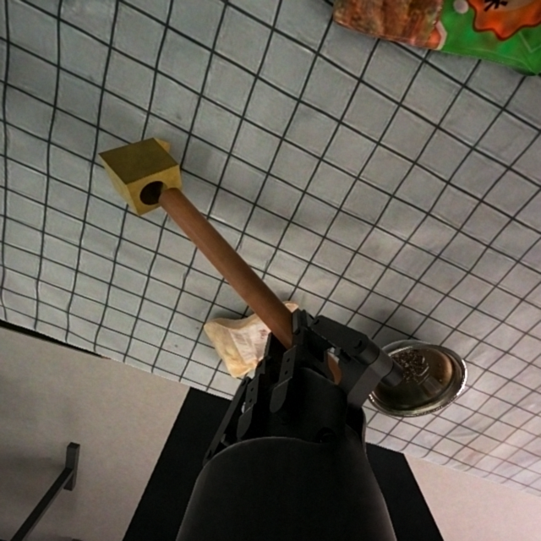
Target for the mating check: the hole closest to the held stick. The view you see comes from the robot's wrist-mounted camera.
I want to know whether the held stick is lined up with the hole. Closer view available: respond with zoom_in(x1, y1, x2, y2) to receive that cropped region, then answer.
zoom_in(130, 150, 260, 280)
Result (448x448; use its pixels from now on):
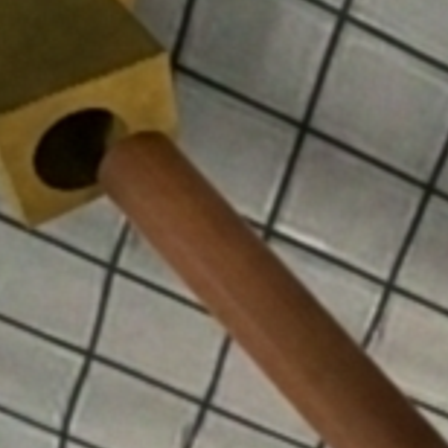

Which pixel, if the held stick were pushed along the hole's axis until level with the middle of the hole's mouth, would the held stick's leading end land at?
(136, 164)

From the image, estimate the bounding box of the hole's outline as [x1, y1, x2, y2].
[32, 108, 129, 191]

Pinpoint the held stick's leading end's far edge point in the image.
(155, 185)

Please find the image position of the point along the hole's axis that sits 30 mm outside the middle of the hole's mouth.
(150, 224)

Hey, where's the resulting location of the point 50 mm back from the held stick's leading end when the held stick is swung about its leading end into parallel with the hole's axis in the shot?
(242, 279)

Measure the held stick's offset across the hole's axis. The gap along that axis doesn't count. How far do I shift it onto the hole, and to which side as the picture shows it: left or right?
8.7 mm to the left

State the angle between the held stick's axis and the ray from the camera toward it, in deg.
52.9 degrees

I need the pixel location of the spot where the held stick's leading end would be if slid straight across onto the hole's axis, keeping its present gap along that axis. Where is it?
(83, 150)

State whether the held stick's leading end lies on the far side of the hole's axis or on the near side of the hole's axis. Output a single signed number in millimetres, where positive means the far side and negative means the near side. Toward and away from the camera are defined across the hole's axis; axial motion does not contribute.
17.7

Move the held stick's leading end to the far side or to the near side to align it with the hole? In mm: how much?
Near side, 17.7 mm

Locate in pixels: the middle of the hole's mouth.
(83, 150)

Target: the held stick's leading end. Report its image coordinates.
(136, 164)

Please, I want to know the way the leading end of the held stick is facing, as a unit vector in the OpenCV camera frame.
[-0.67, -0.72, 0.15]
